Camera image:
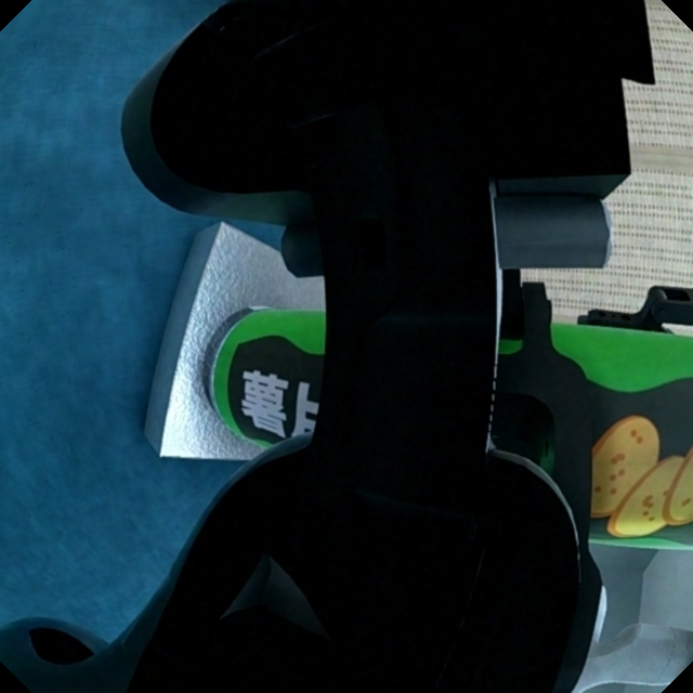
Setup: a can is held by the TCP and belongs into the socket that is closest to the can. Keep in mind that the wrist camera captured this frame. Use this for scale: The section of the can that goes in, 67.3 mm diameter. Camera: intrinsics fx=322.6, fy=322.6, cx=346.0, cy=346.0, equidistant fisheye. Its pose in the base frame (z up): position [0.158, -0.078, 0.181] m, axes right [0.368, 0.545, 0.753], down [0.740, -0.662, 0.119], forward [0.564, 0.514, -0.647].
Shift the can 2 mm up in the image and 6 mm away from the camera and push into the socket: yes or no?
No. Tilt the can's rear end 3° down in the image and 5° toward the camera, pivoting on its leading end. Then make that move, and push it straight in.
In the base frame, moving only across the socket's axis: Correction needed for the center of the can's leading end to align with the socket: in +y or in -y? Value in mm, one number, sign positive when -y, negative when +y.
-5
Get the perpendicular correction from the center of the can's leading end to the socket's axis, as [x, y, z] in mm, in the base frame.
[3.6, 5.0, 0.0]
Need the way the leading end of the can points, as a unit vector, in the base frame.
[-0.05, -0.10, -0.99]
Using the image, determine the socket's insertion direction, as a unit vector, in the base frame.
[0.00, 0.00, -1.00]
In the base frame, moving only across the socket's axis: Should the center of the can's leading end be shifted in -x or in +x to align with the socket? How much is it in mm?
4 mm +x
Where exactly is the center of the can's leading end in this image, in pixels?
x=265, y=375
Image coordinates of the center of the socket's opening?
x=258, y=368
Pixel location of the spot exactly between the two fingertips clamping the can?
x=492, y=403
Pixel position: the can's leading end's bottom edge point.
x=250, y=440
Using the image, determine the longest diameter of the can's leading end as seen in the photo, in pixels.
133
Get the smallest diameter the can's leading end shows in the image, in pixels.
99
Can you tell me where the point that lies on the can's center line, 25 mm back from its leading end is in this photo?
x=302, y=384
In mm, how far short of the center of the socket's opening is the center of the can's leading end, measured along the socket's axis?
16 mm
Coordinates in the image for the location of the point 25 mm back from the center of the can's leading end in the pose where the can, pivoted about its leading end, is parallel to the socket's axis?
x=297, y=386
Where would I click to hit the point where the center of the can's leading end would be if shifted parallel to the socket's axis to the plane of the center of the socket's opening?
x=249, y=370
